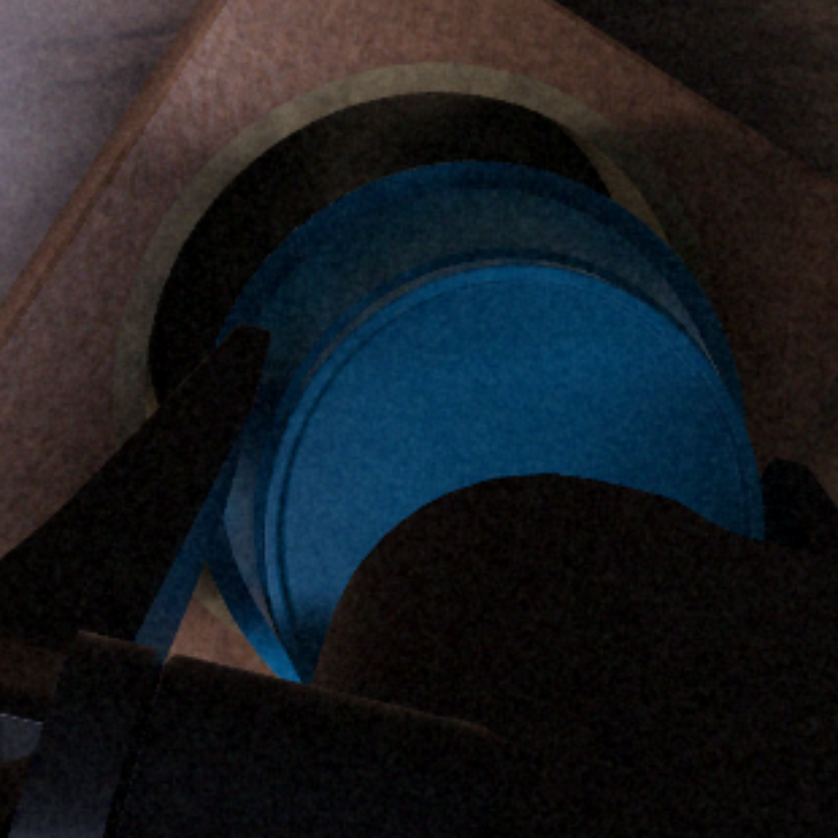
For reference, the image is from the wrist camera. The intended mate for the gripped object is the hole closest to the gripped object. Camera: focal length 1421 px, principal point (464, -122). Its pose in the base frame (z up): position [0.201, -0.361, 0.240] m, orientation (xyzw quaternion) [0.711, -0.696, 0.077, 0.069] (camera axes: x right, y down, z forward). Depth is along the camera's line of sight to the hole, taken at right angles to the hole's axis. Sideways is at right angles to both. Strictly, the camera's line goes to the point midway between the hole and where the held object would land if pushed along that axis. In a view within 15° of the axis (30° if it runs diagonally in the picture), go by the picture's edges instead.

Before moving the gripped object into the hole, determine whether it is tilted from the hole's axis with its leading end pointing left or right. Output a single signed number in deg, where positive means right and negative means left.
0

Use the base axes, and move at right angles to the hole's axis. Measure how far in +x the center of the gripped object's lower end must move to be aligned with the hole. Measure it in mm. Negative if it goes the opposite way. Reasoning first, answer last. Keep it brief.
Move right ≈ -0.5 mm, along [0.49, -0.87, 0.00]
Move away from the camera ≈ -8.9 mm, along [-0.87, -0.49, 0.00]
x: -0.5 × 0.49 + -8.9 × -0.87 = 7.5 mm
Final answer: 7.5

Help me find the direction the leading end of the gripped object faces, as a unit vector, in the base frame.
[-0.17, -0.10, -0.98]

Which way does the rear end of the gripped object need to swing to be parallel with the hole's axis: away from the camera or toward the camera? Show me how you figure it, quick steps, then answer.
Leading end at (473, 442)
10 mm back along its center line: (482, 458)
If it were straight, that would be at (489, 471)
The difference has a component of 14.3 px toward the camera
At about 7.42 px/mm, that's 14.3 / 7.42 = 1.9 mm
Its rear end leans asin(1.9 / 10) = 11° that way, so its leading end points away from the camera
Final answer: Away

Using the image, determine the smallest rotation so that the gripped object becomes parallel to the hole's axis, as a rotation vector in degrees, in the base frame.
[6, -10, 0]

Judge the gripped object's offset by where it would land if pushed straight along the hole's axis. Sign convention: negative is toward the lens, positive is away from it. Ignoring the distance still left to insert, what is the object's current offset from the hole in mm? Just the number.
8.9

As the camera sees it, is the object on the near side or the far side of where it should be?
the far side
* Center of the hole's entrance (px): (429, 370)
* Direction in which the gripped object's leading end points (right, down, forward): [-0.11, 0.18, 0.98]
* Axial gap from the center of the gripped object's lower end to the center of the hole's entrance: 8.0 mm
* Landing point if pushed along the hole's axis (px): (461, 421)
